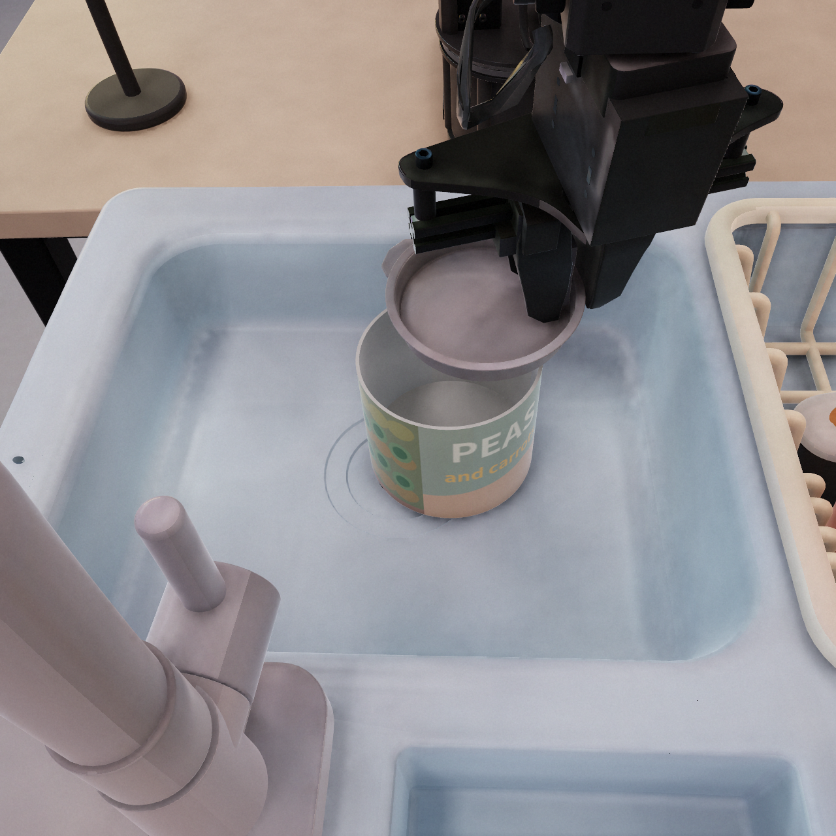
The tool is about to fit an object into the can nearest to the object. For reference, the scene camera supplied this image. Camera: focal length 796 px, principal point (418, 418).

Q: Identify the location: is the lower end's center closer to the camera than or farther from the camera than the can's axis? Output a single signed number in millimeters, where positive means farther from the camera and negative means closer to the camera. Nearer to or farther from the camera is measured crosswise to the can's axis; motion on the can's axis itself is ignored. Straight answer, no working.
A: 16.6
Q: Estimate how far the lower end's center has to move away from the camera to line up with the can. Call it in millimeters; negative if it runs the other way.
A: -16.6
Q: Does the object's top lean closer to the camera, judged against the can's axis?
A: yes
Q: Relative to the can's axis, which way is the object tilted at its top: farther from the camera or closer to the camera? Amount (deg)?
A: 4° closer
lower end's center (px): (483, 311)
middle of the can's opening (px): (449, 354)
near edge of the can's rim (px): (447, 427)
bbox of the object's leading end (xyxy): [398, 250, 571, 381]
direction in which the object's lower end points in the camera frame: [0.04, 0.55, 0.83]
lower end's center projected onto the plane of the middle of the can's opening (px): (483, 319)
